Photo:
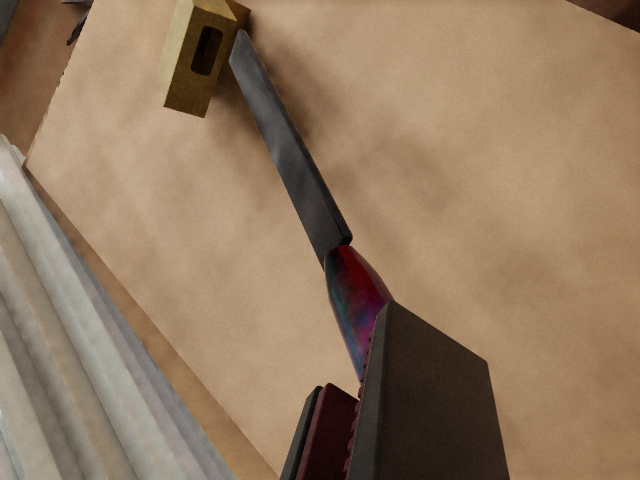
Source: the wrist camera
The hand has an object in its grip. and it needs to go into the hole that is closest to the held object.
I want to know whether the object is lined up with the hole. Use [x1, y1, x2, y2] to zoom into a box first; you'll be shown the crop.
[130, 0, 300, 170]
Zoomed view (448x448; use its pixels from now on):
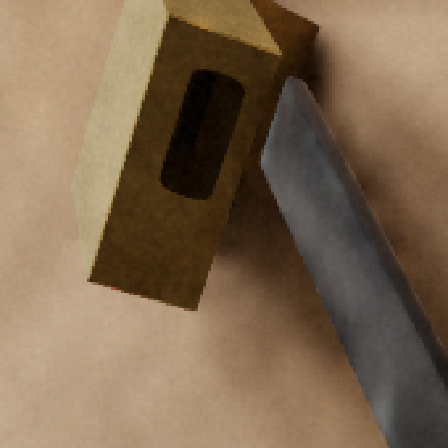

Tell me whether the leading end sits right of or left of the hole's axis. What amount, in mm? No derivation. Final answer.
Right, 10.4 mm

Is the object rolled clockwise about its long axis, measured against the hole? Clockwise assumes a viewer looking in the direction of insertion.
No

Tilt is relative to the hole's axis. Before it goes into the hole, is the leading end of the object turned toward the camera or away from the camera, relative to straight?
toward

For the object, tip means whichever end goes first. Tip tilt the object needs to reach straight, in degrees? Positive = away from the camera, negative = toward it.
+13°

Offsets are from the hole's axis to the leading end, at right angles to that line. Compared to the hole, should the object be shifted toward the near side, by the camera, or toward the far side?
Toward the far side, 2.5 mm.

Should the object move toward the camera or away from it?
away
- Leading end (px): [281, 121]
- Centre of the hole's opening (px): [202, 135]
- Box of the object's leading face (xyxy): [256, 72, 306, 168]
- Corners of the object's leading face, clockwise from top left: [284, 72], [306, 77], [277, 168], [256, 164]
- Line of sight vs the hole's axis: 17°
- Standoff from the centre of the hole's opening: 16.1 mm
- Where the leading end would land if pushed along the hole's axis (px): [263, 88]
